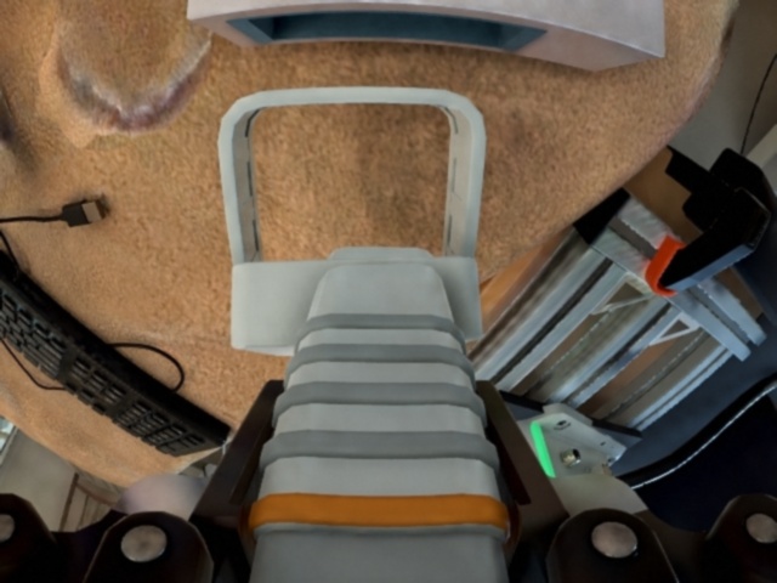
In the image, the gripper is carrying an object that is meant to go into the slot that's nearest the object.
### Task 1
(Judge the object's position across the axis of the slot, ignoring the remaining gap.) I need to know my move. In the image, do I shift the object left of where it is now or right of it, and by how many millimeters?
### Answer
Right of it, 9.3 mm

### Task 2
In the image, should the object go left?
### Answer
No

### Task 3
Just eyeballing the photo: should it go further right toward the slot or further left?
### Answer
It should go further right.

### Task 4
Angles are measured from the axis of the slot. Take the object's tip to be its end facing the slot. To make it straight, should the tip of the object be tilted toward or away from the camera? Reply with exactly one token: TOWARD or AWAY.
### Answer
AWAY
